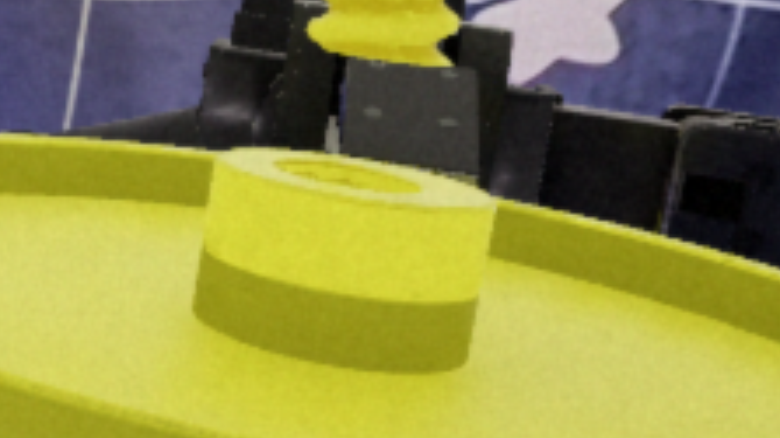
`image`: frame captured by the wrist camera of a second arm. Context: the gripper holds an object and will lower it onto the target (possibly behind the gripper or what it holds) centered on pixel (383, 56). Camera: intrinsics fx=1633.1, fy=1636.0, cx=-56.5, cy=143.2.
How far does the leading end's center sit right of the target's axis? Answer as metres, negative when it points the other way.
-0.0016
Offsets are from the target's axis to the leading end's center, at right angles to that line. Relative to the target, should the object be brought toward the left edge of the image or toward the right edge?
It should be brought toward the right edge.
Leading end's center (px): [353, 175]
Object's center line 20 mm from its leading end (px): [331, 304]
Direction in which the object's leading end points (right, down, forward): [0.13, -0.98, -0.16]
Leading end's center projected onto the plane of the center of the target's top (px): [372, 58]
